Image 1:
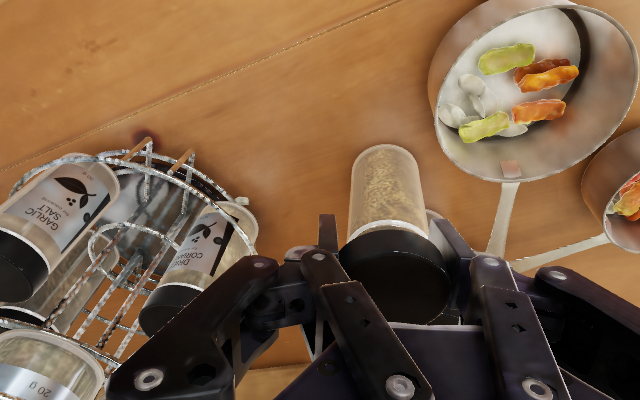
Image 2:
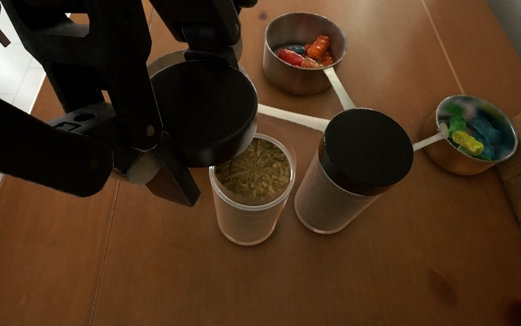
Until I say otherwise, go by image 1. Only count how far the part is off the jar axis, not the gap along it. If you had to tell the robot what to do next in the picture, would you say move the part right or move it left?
I'd say move it right.
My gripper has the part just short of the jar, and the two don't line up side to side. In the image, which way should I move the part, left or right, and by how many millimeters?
Right, 1.0 mm
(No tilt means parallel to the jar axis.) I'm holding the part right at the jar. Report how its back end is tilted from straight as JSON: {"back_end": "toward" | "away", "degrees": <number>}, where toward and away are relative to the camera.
{"back_end": "toward", "degrees": 2.3}
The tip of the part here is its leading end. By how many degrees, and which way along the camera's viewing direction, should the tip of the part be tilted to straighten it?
2.3° toward the camera
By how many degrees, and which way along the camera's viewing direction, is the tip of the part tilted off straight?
2.3° away from the camera
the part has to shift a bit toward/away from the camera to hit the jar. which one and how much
away, 22.7 mm
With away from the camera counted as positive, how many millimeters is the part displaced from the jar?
-22.7 mm
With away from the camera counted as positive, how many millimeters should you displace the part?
22.7 mm
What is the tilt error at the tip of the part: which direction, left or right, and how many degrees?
Left, 4.1°
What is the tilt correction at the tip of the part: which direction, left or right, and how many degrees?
Right, 4.1°
